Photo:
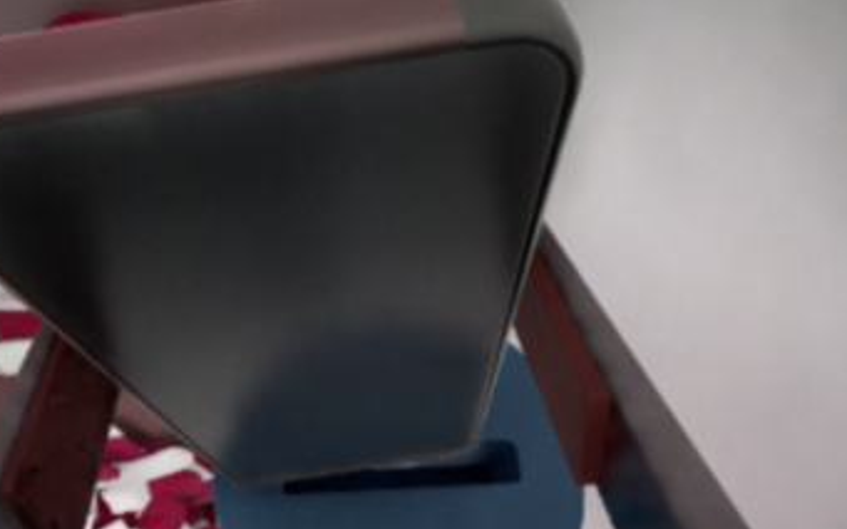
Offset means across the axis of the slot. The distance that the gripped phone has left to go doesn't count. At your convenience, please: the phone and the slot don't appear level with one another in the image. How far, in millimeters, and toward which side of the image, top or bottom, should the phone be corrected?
Toward the bottom, 2 mm

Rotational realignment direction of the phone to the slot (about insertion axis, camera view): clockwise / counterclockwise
clockwise

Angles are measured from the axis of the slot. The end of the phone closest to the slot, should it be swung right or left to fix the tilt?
It should be swung left.

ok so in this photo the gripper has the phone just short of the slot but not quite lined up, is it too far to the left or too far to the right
too far to the left
